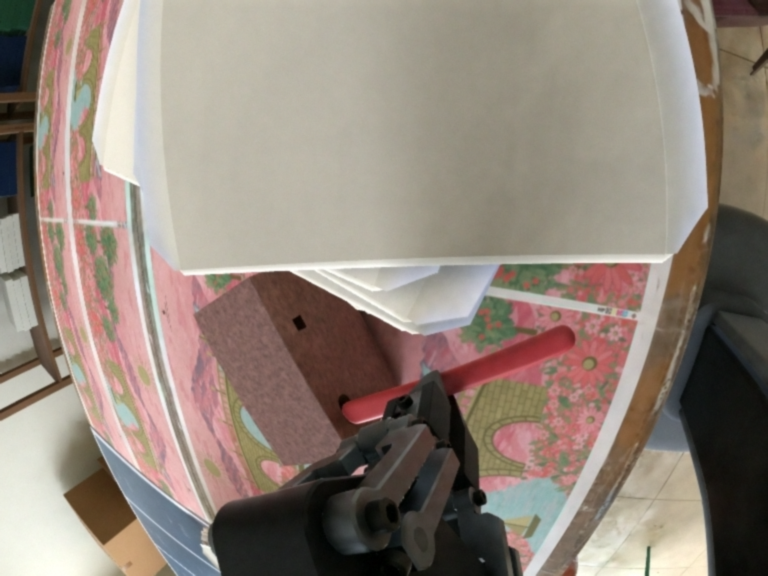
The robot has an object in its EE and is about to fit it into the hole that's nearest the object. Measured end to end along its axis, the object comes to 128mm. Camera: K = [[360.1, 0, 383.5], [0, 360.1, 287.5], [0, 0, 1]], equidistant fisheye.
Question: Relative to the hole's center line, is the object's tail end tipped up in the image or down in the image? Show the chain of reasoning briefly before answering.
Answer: Leading end at [345, 415]
50 mm back along its center line: [417, 393]
If it were straight, that would be at [423, 396]
The difference has a component of 4.7 px up in the image
At about 2.04 px/mm, that's 4.7 / 2.04 = 2.3 mm
Its tail end leans asin(2.3 / 50) = 3° that way, so its leading end points down in the image
Final answer: up
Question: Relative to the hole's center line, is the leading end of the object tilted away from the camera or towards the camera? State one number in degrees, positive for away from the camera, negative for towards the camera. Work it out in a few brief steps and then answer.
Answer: If it were straight, the object would be seen about 51° from end-on
It's seen about 46° from end-on
Its tail end leans 51 - 46 = 5° towards the camera, so its leading end points away from the camera
Final answer: +5
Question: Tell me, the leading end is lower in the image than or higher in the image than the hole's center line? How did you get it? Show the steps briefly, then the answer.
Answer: Leading end at [345, 415], hole at [348, 409]
Gap along the axis ≈ 4.1 mm
Pushed straight in, it lands at [339, 416]
Its miss has a component of 5.0 px down in the image
Scale that way ≈ 1.71 px/mm
Offset = 5.0 / 1.71 = 2.9 mm
Final answer: lower
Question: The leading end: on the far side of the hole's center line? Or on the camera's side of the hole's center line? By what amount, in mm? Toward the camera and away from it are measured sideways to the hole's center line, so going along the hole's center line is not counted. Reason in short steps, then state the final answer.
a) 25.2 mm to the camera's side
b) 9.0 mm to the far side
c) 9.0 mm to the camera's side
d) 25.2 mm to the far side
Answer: Leading end at [345, 415], hole at [348, 409]
Gap along the axis ≈ 4.1 mm
Pushed straight in, it lands at [339, 416]
Its miss has a component of 9.8 px towards the camera
Scale that way ≈ 1.09 px/mm
Offset = 9.8 / 1.09 = 9.0 mm
Final answer: c
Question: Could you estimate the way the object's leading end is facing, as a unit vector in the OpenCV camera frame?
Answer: [-0.75, 0.42, 0.51]
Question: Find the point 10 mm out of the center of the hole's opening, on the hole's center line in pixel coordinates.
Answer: [361, 406]
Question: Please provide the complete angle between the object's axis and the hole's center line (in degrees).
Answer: 6°
